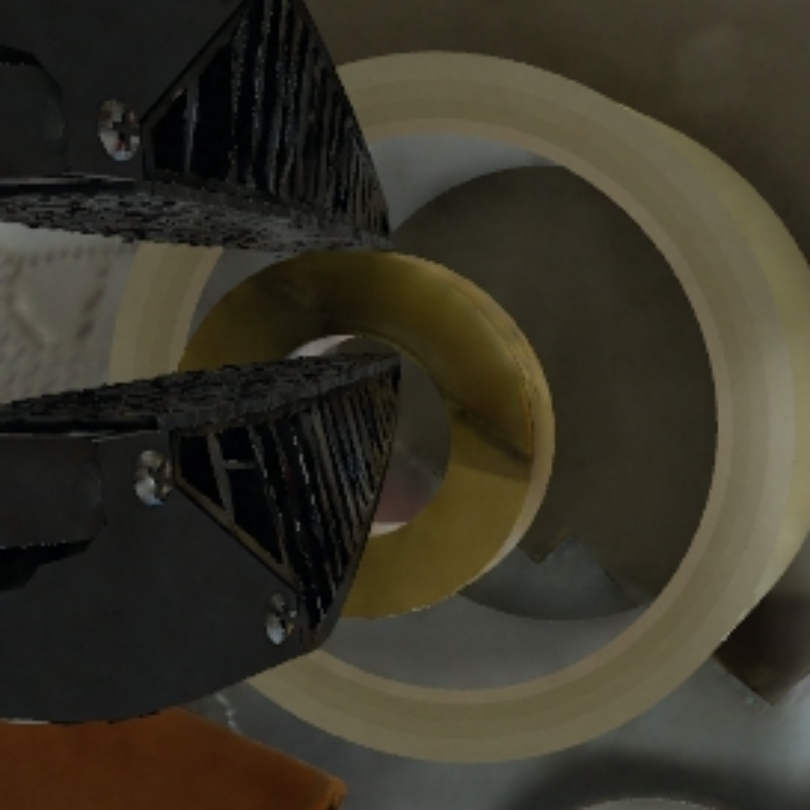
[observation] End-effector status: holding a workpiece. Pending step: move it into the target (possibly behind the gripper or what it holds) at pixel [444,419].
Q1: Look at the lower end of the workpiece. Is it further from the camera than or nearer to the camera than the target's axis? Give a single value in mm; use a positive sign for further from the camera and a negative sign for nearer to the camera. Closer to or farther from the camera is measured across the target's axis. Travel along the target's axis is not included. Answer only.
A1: 7.0
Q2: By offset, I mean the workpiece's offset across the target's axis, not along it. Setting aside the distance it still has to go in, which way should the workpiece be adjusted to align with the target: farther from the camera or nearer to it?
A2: Nearer
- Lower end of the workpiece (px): (382, 429)
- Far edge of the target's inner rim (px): (188, 469)
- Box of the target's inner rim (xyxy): [180, 133, 717, 690]
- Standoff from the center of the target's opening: 4.1 mm
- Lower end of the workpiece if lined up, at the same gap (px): (432, 421)
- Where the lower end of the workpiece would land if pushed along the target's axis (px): (395, 427)
